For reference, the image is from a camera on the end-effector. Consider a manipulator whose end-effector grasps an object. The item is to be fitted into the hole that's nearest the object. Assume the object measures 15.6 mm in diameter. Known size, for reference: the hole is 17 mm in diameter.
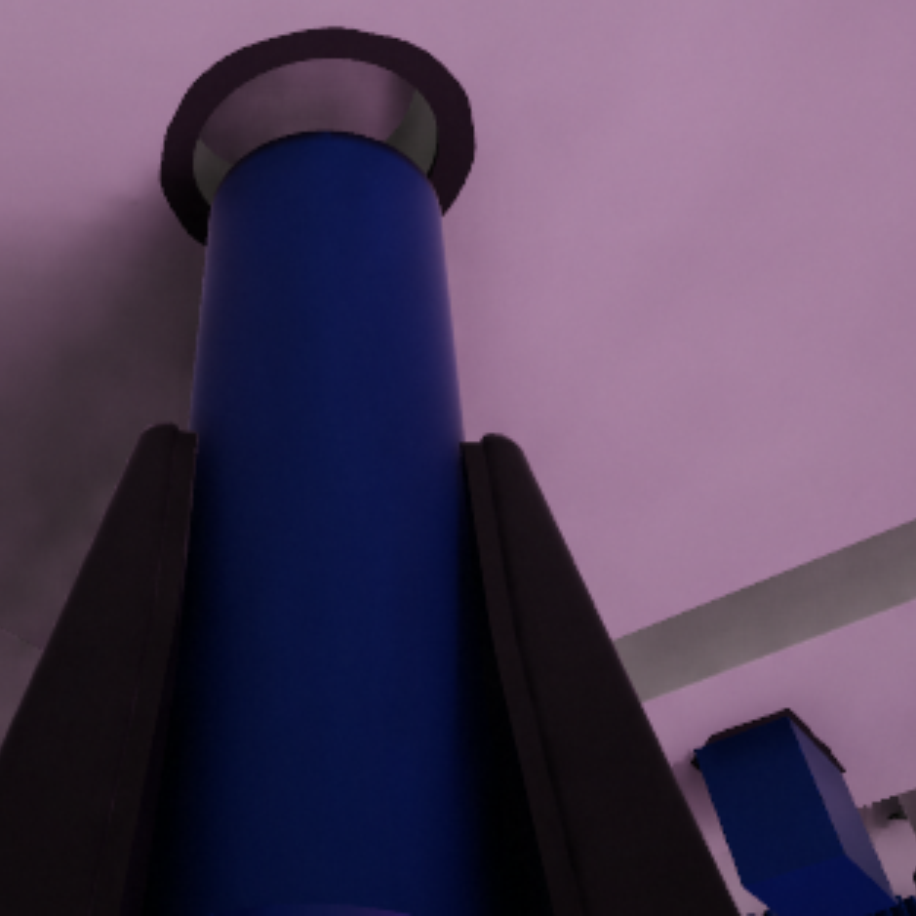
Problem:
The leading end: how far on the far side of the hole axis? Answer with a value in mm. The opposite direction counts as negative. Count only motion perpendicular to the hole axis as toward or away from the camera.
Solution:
1.9

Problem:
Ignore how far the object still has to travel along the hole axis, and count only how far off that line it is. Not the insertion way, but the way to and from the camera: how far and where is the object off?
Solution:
1.9 mm too far from the camera

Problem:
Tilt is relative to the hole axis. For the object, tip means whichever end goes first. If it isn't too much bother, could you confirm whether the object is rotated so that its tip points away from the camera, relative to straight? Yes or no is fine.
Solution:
Yes

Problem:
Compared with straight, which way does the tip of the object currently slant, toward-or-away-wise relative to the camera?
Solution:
Away from the camera

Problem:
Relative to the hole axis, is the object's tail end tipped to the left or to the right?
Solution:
left

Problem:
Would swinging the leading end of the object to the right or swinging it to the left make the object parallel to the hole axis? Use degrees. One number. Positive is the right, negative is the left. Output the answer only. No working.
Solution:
-7.6

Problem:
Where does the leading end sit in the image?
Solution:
(324, 219)

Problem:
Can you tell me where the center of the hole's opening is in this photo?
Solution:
(316, 159)

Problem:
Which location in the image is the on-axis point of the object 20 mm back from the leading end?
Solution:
(325, 445)

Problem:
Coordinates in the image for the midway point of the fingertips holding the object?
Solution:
(338, 510)

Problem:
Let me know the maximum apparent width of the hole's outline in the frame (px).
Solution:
249

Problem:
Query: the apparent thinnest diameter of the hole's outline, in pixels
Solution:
186

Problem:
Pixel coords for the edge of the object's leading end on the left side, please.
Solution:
(212, 233)

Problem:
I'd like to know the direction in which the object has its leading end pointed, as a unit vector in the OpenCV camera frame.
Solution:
[0.06, -0.64, 0.77]

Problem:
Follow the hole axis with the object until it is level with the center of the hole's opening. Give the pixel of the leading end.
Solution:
(316, 179)

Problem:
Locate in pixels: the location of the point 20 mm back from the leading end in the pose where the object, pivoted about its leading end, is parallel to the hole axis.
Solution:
(375, 456)
